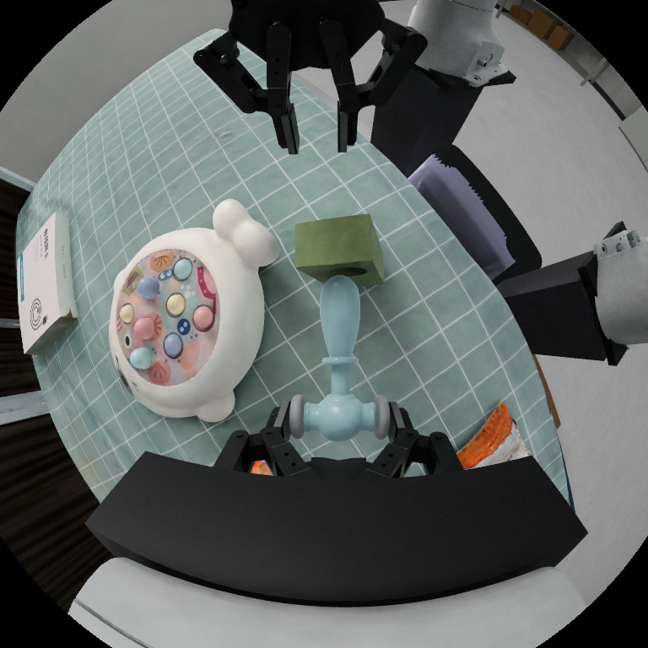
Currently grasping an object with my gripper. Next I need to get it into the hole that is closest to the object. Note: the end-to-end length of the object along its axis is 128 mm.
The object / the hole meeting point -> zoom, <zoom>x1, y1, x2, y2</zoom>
<zoom>250, 230, 450, 430</zoom>
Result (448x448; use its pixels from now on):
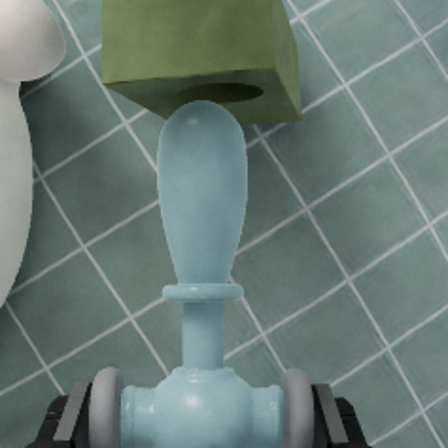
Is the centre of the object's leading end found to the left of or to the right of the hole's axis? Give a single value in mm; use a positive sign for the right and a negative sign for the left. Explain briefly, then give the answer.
Leading end at (201, 102), hole at (218, 93)
Gap along the axis ≈ 1.4 mm
Pushed straight in, it lands at (201, 98)
Its miss has a component of 18.0 px to the left
Scale that way ≈ 2.88 px/mm
Offset = 18.0 / 2.88 = 6.2 mm
Answer: -6.2
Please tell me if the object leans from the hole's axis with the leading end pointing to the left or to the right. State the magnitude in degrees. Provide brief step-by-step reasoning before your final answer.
Leading end at (201, 102)
50 mm back along its center line: (201, 244)
If it were straight, that would be at (205, 244)
The difference has a component of 3.0 px to the left
At about 2.92 px/mm, that's 3.0 / 2.92 = 1.0 mm
Its rear end leans asin(1.0 / 50) = 1° that way, so its leading end points to the right
Answer: 1 degree right
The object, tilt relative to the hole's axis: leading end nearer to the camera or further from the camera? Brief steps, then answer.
If it were straight, the object would be seen about 78° from end-on
It's seen about 71° from end-on
Its rear end leans 78 - 71 = 7° nearer to the camera, so its leading end points further from the camera
Answer: Further
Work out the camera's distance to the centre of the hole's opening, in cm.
20.6 cm
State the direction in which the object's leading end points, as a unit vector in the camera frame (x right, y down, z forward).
[0.01, -0.99, 0.14]
